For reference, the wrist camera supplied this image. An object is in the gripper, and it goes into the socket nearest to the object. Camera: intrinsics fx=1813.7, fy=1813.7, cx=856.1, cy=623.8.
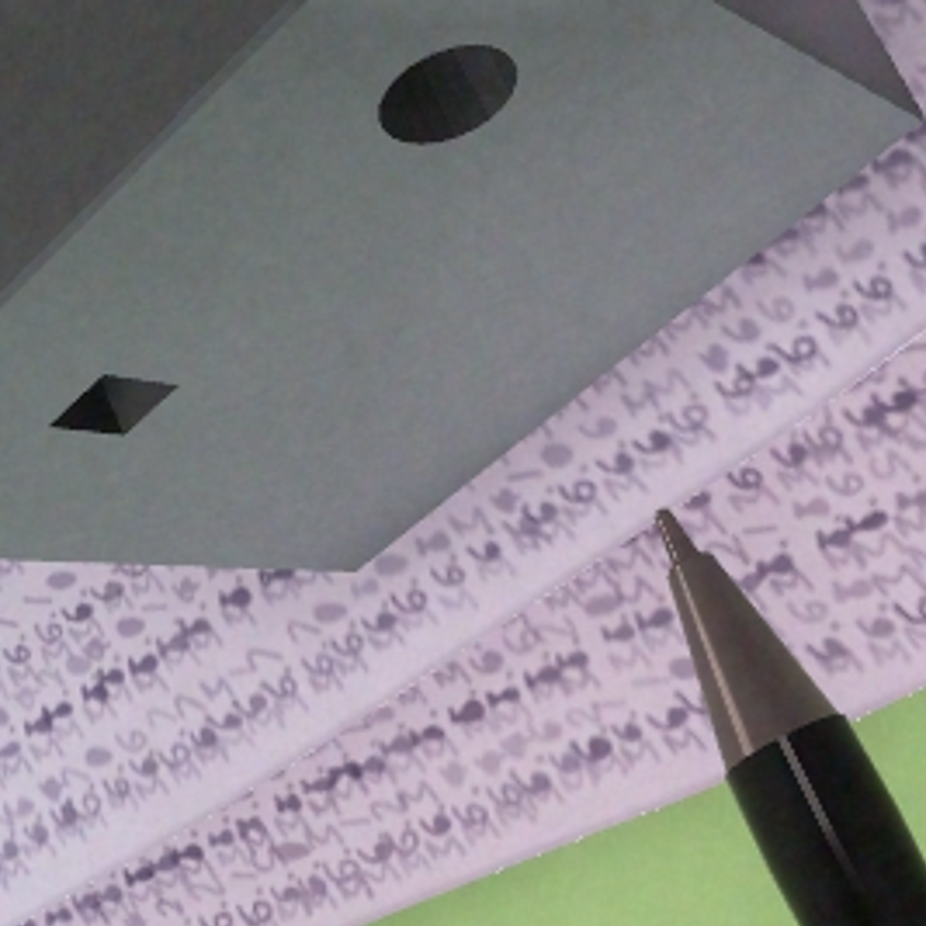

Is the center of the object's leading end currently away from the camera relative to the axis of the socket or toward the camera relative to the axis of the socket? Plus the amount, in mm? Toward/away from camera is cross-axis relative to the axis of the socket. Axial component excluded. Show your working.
Leading end at (658, 508), socket at (448, 95)
Gap along the axis ≈ 32.0 mm
Pushed straight in, it lands at (442, 77)
Its miss has a component of 19.9 px toward the camera
Scale that way ≈ 9.32 px/mm
Offset = 19.9 / 9.32 = 2.1 mm
Answer: toward, 2.1 mm
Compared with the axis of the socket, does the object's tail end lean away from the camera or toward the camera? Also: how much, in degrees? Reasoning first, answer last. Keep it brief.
If it were straight, the object would be seen about 70° from end-on
It's seen about 73° from end-on
Its tail end leans 73 - 70 = 3° away from the camera, so its leading end points toward the camera
Answer: away, 3 degrees
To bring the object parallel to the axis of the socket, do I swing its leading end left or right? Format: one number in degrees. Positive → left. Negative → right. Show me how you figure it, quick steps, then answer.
Leading end at (658, 508)
20 mm back along its center line: (817, 808)
If it were straight, that would be at (810, 809)
The difference has a component of 6.7 px right
At about 17.79 px/mm, that's 6.7 / 17.79 = 0.4 mm
Its tail end leans asin(0.4 / 20) = 1° that way, so its leading end points left
Answer: -1
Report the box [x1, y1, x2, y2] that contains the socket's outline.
[378, 44, 517, 144]
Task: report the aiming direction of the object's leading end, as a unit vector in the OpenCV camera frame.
[-0.47, -0.86, 0.19]
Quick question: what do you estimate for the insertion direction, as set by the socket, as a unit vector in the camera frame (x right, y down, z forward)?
[-0.45, -0.86, 0.23]
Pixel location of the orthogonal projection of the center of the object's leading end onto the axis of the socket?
(662, 519)
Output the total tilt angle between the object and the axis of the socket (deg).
3 degrees
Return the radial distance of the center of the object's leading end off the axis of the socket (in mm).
2.1 mm
